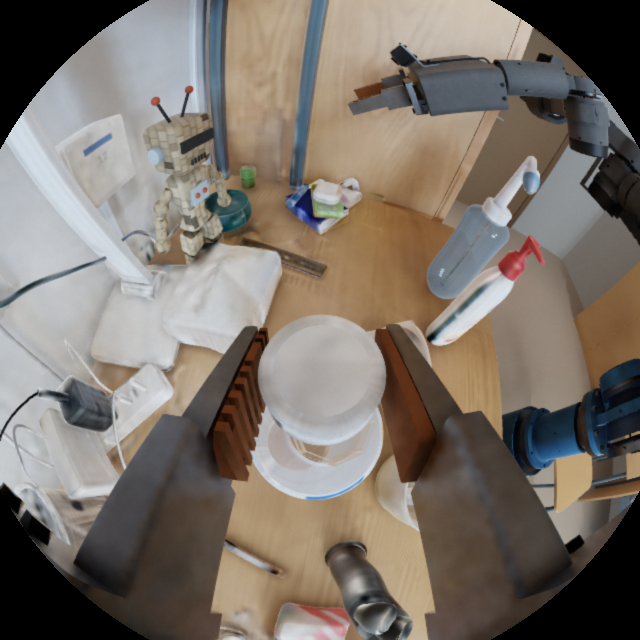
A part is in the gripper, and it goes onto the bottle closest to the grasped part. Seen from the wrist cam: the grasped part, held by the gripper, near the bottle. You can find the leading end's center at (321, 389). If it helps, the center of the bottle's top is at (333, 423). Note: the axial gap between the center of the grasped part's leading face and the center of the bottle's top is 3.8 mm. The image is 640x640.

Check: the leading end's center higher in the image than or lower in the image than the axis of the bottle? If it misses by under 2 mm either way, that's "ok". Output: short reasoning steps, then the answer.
Leading end at (321, 389), bottle at (333, 423)
Gap along the axis ≈ 3.8 mm
Pushed straight on, it lands at (319, 392)
Its miss has a component of 30.6 px toward the top of the picture
Scale that way ≈ 3.45 px/mm
Offset = 30.6 / 3.45 = 8.9 mm
So: Higher
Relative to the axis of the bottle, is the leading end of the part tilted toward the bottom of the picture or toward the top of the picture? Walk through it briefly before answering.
Leading end at (321, 389)
10 mm back along its center line: (322, 378)
If it were straight, that would be at (328, 379)
The difference has a component of 1.1 px toward the top of the picture
At about 4.09 px/mm, that's 1.1 / 4.09 = 0.3 mm
Its tail end leans asin(0.3 / 10) = 2° that way, so its leading end points toward the bottom of the picture
So: Down
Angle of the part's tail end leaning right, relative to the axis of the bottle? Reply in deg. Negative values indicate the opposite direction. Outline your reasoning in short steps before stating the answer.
Leading end at (321, 389)
10 mm back along its center line: (322, 378)
If it were straight, that would be at (328, 379)
The difference has a component of 6.0 px left
At about 4.24 px/mm, that's 6.0 / 4.24 = 1.4 mm
Its tail end leans asin(1.4 / 10) = 8° that way, so its leading end points right
So: -8
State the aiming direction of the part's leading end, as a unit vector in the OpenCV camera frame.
[0.00, 0.52, 0.86]
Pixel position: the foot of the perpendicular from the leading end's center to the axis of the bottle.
(336, 421)
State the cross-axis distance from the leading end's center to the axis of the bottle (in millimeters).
9.7 mm
